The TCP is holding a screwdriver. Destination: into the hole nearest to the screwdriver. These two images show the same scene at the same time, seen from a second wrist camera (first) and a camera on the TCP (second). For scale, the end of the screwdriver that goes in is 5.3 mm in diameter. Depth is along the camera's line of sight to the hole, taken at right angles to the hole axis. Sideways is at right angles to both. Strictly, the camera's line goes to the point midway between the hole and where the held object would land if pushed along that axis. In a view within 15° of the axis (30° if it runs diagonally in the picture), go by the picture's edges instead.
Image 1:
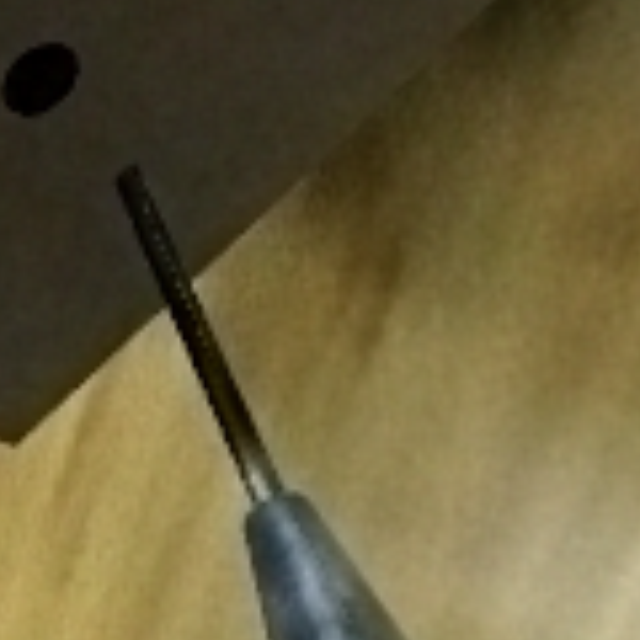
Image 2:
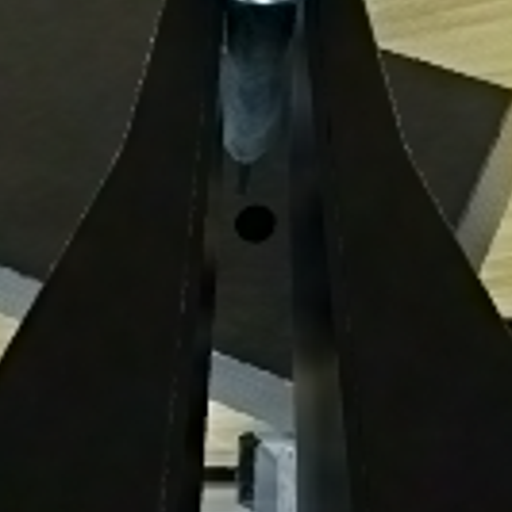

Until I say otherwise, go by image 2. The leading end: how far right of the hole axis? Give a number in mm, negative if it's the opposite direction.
-0.5
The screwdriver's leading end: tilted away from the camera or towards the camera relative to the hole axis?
away
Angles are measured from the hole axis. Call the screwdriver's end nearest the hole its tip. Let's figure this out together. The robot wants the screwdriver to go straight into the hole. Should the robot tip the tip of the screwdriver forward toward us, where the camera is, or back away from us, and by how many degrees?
Forward toward us, 11.2 degrees.
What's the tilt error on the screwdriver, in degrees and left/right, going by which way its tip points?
6.5° left
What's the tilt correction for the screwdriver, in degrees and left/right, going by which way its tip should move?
6.5° right
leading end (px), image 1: [125, 173]
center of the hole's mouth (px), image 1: [40, 80]
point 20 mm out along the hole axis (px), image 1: [199, 267]
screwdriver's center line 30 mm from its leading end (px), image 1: [312, 596]
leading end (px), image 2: [240, 196]
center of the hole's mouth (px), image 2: [255, 223]
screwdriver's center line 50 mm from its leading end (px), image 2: [252, 84]
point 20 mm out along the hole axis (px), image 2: [234, 170]
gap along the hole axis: 11.2 mm
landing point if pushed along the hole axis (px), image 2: [252, 225]
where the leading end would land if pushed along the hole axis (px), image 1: [41, 74]
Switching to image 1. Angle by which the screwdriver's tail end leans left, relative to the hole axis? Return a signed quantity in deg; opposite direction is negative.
12.8
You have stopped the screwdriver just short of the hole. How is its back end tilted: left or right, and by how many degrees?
Left, 12.8°
